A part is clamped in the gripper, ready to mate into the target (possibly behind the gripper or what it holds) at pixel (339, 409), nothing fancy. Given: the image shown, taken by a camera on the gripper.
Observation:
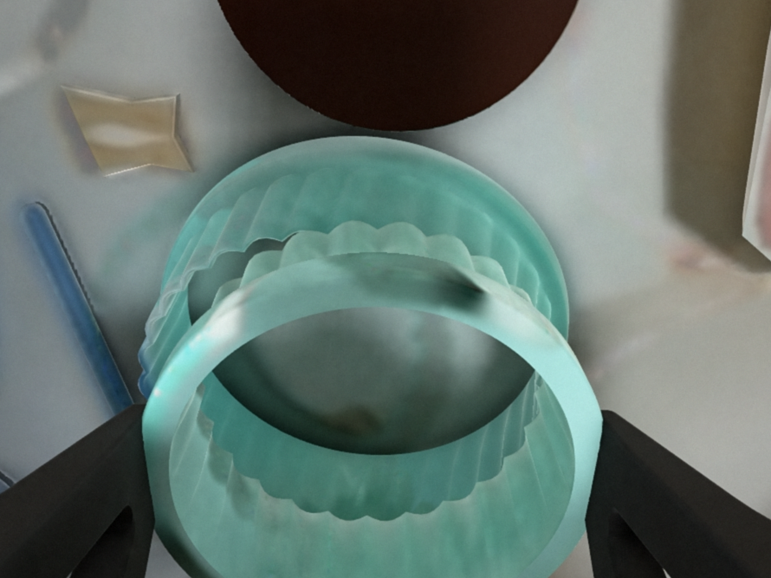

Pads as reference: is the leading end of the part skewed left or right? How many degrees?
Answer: 0.8° left

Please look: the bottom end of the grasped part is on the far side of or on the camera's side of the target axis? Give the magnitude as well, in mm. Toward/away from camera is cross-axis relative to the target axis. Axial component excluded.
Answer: 16.8 mm to the camera's side

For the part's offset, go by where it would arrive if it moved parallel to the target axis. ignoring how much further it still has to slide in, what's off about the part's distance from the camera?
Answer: it's too close

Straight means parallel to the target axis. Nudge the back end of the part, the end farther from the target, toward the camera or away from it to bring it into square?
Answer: Away from it

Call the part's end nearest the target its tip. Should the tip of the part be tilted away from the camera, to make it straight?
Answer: No

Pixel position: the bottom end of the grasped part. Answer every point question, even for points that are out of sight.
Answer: (371, 388)

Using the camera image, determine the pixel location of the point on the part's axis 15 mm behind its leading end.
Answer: (372, 444)

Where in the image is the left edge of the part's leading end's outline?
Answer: (186, 356)

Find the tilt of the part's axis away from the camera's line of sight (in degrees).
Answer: 35.0

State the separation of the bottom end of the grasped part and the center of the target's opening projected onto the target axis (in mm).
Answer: 12.4

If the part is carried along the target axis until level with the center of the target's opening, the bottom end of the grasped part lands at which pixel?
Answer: (380, 347)
